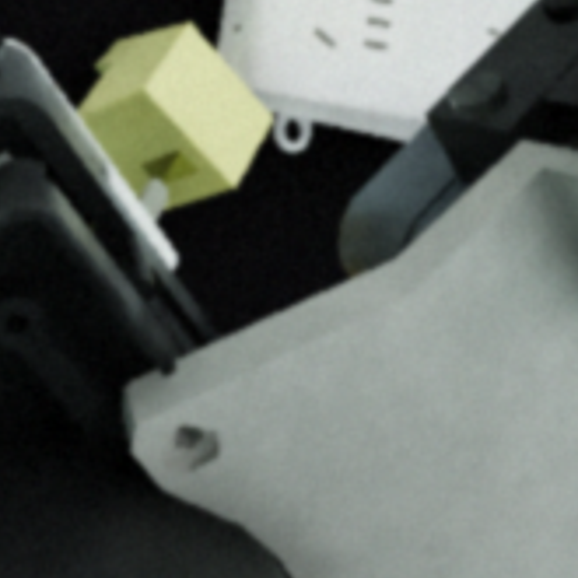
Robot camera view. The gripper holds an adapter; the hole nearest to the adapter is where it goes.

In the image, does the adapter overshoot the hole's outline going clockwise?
Yes.
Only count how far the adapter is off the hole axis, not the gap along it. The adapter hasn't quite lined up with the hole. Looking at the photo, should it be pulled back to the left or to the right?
It should be pulled back to the right.
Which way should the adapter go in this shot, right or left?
It should go right.
